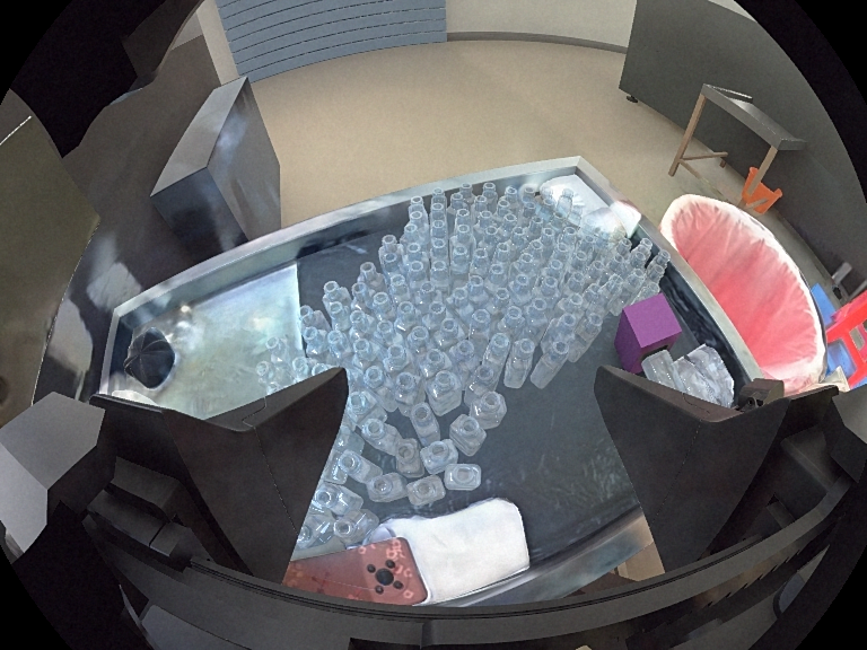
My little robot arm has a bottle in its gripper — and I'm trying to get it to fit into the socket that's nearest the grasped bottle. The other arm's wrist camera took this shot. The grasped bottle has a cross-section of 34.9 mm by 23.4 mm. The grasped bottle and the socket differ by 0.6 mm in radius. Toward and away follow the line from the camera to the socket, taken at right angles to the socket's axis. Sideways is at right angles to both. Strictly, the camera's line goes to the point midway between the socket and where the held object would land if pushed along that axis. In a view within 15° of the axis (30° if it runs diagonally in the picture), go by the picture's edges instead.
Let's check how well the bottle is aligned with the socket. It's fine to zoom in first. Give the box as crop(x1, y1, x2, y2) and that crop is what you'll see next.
crop(570, 290, 690, 410)
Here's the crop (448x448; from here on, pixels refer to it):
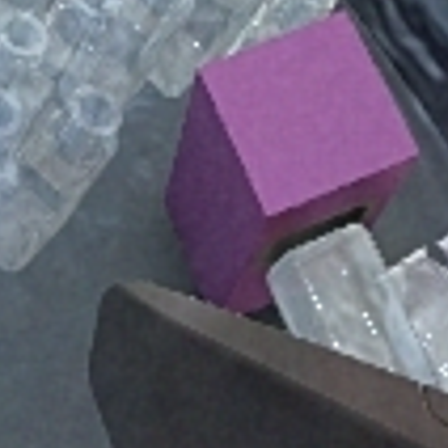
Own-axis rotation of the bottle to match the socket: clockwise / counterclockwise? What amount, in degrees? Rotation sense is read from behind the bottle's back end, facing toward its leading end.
13 deg counterclockwise
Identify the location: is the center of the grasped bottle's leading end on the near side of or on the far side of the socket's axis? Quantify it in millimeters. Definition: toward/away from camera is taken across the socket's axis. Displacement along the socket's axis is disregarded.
Can't tell exactly from this view: somewhere between 15.0 mm to the near side and 9.0 mm to the far side. I'd look again from closer, or from another side.
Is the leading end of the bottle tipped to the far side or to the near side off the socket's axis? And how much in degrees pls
3 deg to the near side
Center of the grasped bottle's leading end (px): (313,248)
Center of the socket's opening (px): (316,235)
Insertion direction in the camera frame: [-0.16, -0.84, 0.51]
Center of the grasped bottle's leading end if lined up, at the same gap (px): (319,243)
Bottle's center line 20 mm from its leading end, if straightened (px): (337,305)
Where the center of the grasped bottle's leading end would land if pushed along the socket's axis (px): (309,239)
